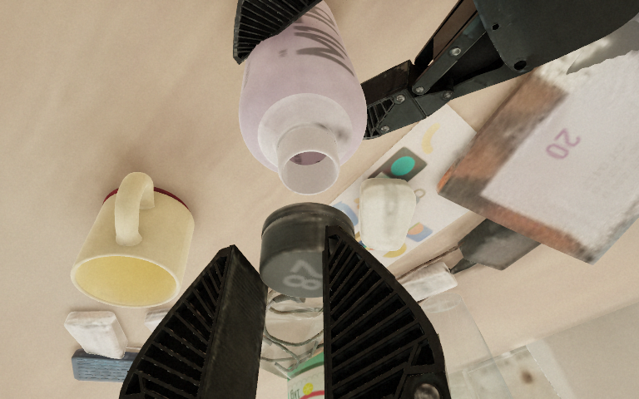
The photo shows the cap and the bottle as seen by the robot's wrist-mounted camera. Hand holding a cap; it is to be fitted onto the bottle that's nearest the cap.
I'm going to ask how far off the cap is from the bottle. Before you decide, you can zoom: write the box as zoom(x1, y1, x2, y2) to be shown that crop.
zoom(230, 90, 430, 290)
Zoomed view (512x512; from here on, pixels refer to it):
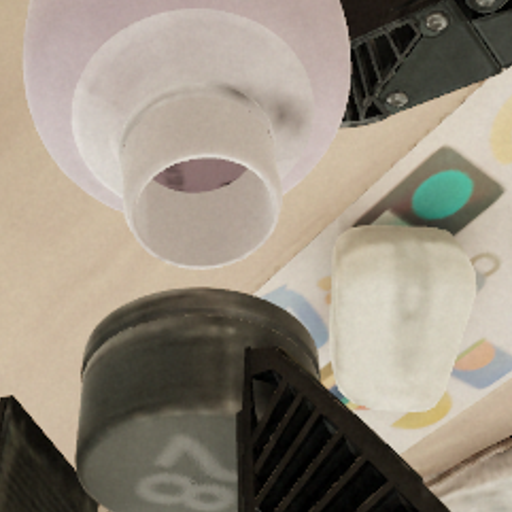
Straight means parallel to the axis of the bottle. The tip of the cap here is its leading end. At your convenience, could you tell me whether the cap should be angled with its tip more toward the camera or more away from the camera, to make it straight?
Away
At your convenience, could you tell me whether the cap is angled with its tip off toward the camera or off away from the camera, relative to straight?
Toward
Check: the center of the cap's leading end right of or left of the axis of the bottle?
Left
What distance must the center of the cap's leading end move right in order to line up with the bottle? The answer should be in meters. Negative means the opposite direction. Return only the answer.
+0.0026
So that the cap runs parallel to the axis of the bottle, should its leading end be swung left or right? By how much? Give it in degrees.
5.0° left
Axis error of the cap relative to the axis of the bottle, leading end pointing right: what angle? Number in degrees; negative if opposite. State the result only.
+5.0
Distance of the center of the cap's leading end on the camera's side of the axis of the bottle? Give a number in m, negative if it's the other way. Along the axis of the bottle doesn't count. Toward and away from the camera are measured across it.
+0.0004
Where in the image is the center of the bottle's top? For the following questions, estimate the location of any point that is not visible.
(204, 213)
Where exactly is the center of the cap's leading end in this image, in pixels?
(201, 362)
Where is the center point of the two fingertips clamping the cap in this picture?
(202, 413)
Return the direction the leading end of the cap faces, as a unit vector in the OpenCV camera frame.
[-0.01, -0.74, 0.67]
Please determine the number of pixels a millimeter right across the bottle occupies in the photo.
6.4
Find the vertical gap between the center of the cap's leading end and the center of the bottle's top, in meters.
0.0310
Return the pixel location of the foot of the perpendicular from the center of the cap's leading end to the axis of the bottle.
(221, 362)
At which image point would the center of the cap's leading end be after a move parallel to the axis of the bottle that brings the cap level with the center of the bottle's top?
(188, 213)
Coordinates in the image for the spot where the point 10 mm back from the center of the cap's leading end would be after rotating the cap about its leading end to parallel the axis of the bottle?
(207, 424)
